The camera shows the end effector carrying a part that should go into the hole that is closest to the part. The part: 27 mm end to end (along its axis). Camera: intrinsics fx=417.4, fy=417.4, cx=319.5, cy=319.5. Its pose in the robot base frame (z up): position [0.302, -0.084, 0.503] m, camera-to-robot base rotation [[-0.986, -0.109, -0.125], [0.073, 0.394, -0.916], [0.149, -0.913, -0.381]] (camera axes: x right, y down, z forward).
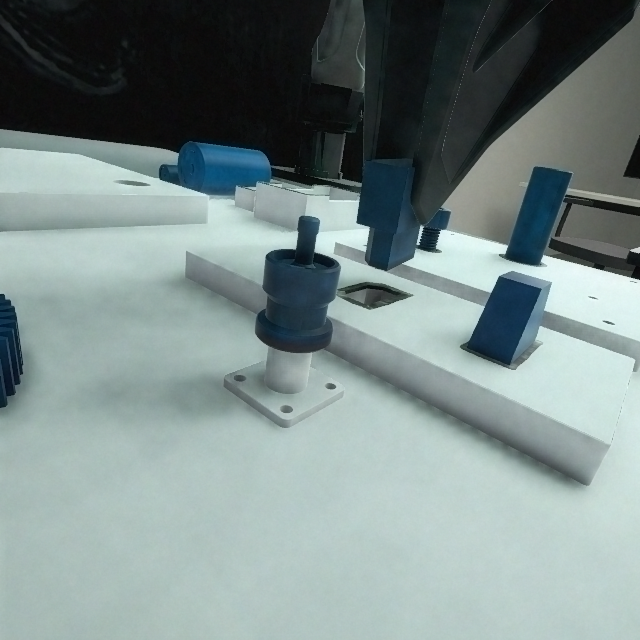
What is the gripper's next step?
Tilt the part's back end 5° away from the camera, pivoting on its bottom. Shift the part 2.6 mm left and 7.7 mm toward the camera. Then slide it straight in.

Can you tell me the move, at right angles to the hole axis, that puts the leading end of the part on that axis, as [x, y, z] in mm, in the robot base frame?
[4.5, 6.7, 0.0]

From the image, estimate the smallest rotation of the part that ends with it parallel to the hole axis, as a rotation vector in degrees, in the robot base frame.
[5, -3, 0]

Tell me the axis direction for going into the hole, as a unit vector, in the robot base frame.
[0.00, 0.00, -1.00]

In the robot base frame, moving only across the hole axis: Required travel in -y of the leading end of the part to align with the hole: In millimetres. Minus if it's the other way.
-6.7
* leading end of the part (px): (387, 259)
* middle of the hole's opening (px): (370, 293)
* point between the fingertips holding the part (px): (395, 207)
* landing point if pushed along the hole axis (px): (381, 287)
